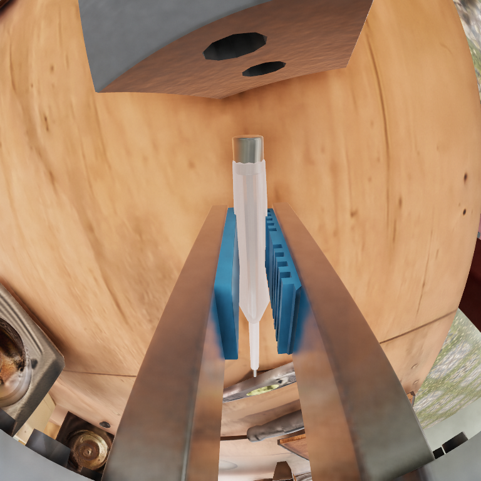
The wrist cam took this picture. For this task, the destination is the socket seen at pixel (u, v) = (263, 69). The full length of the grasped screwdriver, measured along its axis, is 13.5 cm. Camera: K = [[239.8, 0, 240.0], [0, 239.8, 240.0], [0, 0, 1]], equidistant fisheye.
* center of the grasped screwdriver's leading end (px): [247, 136]
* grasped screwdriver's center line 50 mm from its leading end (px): [252, 273]
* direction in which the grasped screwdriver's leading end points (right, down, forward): [-0.05, -0.85, -0.52]
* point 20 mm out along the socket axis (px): [282, 132]
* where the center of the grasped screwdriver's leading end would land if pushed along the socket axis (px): [230, 77]

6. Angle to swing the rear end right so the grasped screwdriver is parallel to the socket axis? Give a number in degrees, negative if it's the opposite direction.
13

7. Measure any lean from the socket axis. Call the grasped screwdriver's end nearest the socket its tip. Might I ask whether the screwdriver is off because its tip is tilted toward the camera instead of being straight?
Yes

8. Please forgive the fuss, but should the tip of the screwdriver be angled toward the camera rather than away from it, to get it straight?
No
